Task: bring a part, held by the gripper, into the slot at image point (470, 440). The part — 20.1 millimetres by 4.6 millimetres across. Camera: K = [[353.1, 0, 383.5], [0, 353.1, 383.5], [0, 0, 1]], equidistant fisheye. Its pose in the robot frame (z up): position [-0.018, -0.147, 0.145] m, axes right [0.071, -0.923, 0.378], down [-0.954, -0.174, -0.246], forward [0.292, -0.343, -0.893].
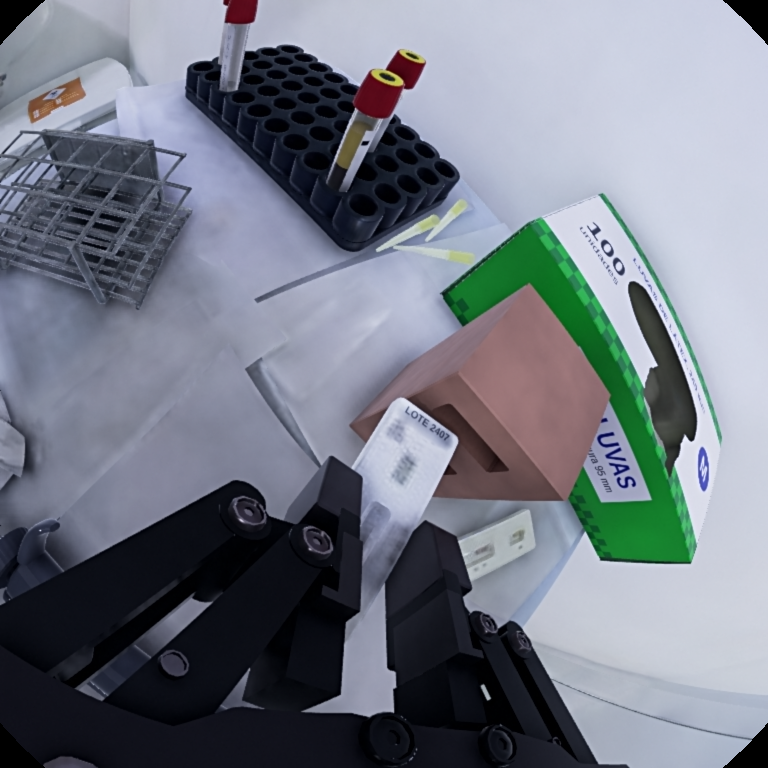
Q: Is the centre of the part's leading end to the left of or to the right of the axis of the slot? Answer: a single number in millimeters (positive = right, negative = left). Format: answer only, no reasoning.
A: -12.5
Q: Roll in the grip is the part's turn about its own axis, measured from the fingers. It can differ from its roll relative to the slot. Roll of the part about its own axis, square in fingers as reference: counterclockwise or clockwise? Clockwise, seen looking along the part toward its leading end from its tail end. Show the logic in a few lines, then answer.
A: Across its leading end, its midline runs from [397, 396] to [456, 439]
Square in the fingers, that would run from [398, 395] to [454, 440]
So it's rolled about 6° counterclockwise
Final answer: counterclockwise
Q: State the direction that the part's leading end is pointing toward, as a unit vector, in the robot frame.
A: [0.88, -0.47, -0.05]
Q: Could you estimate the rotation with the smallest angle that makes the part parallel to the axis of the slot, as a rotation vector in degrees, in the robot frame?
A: [-2, -2, -10]
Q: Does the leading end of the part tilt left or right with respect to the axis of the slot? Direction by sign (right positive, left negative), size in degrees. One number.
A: -10
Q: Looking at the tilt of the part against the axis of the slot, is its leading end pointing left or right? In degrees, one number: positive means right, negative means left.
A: -10
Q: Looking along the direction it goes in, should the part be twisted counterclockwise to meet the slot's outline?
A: No.
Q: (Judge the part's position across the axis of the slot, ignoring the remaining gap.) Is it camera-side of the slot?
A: Yes.
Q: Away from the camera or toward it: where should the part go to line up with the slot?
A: Away from it
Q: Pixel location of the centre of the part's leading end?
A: [427, 418]
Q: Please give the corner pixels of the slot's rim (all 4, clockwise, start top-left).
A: [429, 410], [450, 402], [510, 471], [487, 472]
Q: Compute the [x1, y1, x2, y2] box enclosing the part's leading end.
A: [393, 394, 461, 441]
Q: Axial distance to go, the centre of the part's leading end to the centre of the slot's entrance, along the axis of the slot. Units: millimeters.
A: 3.5 mm
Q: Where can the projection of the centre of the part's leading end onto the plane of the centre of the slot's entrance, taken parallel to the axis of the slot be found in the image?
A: [435, 409]
